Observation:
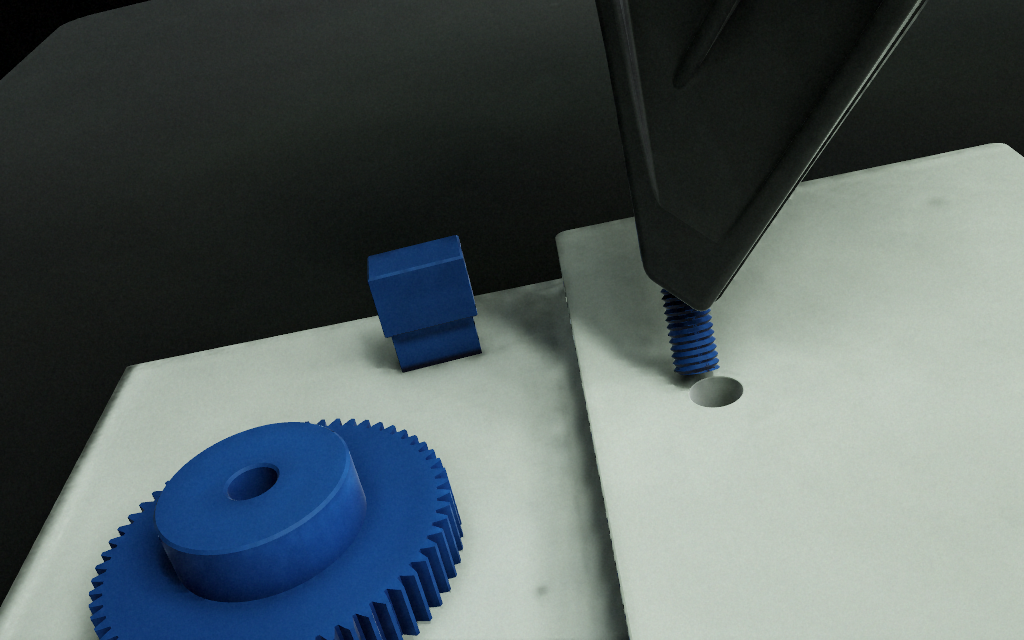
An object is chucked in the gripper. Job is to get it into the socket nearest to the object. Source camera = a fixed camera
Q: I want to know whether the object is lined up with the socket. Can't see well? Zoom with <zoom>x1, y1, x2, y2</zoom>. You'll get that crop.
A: <zoom>620, 270, 780, 430</zoom>
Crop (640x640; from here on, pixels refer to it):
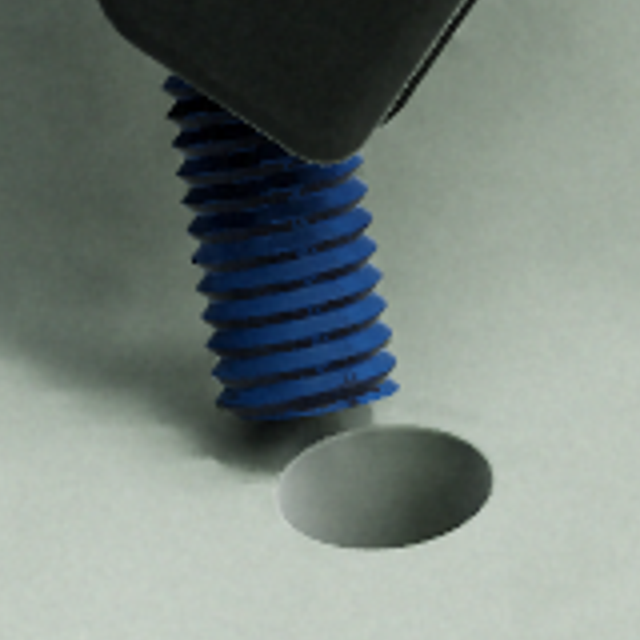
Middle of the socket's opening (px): (383,484)
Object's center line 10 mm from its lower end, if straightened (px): (282,207)
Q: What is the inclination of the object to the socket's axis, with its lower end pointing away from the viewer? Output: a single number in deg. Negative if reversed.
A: -24
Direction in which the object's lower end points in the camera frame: [0.18, 0.98, 0.09]
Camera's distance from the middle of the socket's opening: 18.2 cm
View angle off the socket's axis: 55°
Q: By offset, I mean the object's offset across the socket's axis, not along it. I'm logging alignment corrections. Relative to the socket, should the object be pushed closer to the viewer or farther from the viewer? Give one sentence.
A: It should be pushed closer to the viewer.
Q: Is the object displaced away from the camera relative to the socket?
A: Yes
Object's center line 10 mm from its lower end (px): (271,176)
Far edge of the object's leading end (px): (308,385)
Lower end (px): (308,400)
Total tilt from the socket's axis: 24°
